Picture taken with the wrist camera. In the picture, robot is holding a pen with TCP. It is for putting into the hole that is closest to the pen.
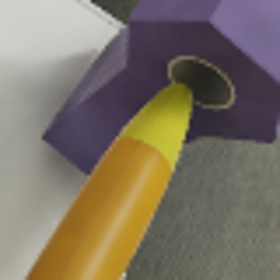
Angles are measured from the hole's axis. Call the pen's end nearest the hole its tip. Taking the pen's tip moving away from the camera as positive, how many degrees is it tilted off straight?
3.7°
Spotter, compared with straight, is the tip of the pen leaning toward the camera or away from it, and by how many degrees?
Away from the camera, 3.7°
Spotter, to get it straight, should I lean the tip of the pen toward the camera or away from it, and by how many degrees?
Toward the camera, 3.7°
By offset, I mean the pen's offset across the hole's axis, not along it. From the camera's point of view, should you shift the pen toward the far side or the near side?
The near side
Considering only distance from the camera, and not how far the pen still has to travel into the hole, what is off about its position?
It is too far from the camera
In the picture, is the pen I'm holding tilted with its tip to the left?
Yes
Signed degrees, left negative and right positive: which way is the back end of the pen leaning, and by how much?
+1.8°
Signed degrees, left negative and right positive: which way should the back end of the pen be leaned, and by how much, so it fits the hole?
-1.8°
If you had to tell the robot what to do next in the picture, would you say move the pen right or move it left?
I'd say move it right.
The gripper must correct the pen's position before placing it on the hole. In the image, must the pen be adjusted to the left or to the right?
To the right
